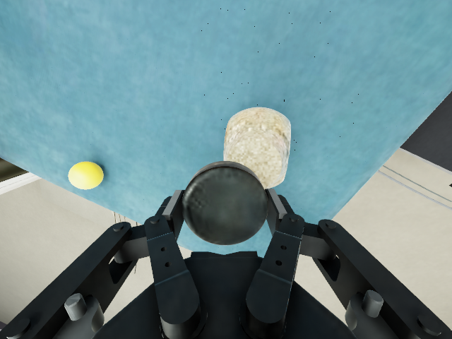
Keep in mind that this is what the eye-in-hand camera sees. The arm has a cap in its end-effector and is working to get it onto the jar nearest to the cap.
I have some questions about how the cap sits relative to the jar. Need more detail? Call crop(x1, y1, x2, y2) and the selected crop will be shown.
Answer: crop(160, 120, 300, 260)
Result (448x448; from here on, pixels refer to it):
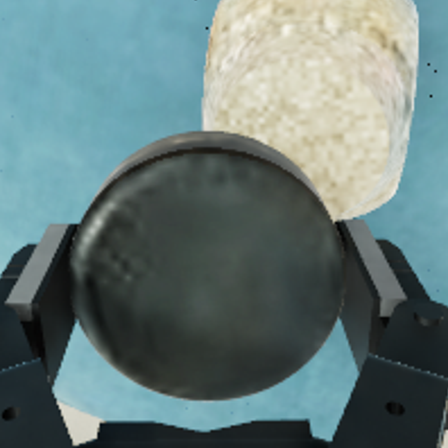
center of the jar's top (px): (298, 145)
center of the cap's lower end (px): (207, 251)
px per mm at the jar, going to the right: 3.3
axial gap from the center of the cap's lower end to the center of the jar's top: 41.1 mm
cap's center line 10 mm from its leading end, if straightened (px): (199, 273)
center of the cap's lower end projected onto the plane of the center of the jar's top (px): (235, 182)
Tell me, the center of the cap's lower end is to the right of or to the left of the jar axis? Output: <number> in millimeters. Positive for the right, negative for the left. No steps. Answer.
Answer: -15.7
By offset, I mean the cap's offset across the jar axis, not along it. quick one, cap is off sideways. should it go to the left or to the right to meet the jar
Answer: to the right
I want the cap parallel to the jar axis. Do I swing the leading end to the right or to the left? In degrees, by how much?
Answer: 10° right
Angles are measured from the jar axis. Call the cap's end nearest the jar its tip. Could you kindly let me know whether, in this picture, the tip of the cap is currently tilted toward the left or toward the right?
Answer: The tip is tilted toward the left.
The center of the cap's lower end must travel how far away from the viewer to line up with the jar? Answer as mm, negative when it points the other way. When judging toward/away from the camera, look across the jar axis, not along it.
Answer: -19.1
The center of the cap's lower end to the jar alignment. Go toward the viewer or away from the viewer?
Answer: toward
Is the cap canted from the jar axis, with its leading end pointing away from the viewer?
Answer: yes
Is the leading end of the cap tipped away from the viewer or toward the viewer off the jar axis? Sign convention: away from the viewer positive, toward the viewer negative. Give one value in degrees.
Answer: +11
